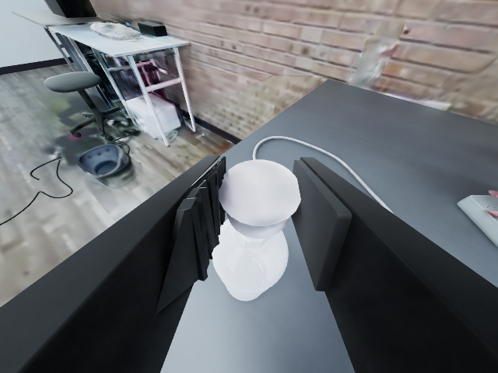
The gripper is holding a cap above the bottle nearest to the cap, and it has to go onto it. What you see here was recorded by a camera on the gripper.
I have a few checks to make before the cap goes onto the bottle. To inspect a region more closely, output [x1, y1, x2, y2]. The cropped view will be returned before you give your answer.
[210, 180, 330, 300]
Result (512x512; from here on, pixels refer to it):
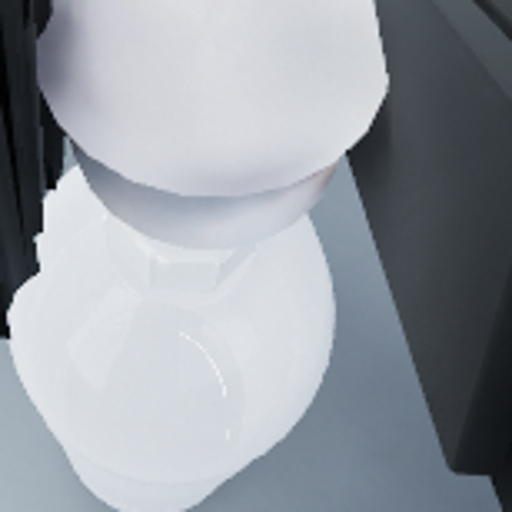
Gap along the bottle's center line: 30 mm
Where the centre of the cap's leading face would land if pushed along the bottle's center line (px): [187, 217]
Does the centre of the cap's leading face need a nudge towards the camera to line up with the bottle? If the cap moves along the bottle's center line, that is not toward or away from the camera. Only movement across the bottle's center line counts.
No
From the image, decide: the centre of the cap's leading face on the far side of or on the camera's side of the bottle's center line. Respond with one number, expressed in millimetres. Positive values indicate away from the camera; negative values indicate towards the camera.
-5
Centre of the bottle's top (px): [187, 183]
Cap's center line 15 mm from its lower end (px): [210, 40]
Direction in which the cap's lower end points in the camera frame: [0.02, 0.62, 0.79]
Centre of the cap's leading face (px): [205, 117]
